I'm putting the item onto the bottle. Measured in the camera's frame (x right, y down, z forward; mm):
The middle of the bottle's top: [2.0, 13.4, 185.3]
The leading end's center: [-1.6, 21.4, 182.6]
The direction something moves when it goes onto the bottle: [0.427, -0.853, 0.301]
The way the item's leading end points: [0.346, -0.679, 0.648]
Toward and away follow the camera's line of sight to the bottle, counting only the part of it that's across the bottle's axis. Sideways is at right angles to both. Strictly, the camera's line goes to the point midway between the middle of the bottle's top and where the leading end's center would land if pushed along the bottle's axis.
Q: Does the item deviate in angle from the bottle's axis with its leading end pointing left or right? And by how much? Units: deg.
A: 1° left
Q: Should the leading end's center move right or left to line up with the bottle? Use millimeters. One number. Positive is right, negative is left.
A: -0.4
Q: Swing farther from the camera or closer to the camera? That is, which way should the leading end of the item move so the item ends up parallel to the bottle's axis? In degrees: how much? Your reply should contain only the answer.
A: 23° closer
